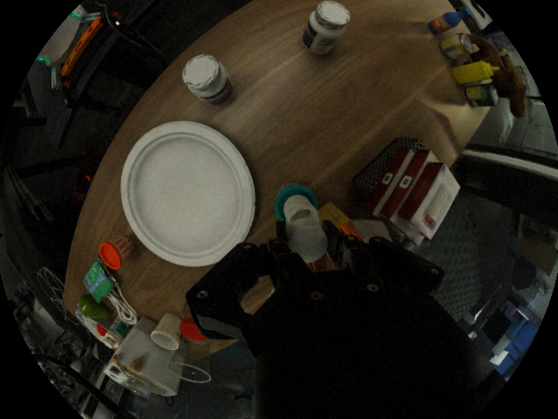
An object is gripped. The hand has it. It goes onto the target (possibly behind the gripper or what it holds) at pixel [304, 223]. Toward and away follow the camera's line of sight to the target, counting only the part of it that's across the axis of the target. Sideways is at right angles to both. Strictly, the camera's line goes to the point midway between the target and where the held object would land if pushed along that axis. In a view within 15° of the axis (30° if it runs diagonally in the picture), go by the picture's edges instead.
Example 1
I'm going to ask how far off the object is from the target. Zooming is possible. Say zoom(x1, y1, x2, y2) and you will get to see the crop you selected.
zoom(260, 200, 360, 300)
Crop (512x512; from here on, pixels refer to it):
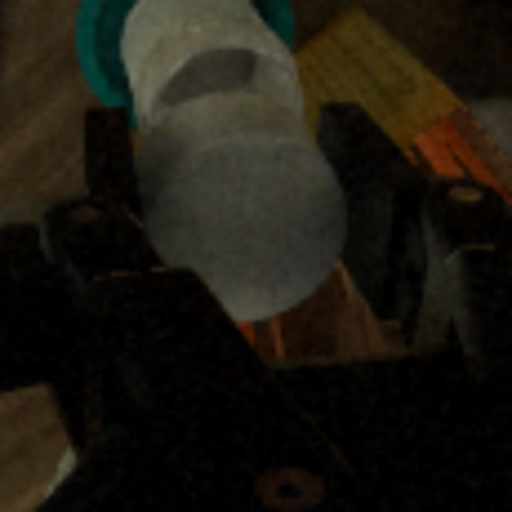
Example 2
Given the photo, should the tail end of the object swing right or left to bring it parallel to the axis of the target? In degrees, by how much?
0°
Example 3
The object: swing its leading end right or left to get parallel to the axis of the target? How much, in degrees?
0°
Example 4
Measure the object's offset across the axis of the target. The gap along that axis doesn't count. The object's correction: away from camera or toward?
Toward the camera.
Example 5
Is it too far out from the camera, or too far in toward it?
Too far out from the camera, 1.4 mm.
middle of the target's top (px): (228, 118)
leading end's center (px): (226, 181)
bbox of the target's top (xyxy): [149, 42, 305, 190]
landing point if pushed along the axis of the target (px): (206, 136)
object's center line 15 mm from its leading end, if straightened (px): (243, 222)
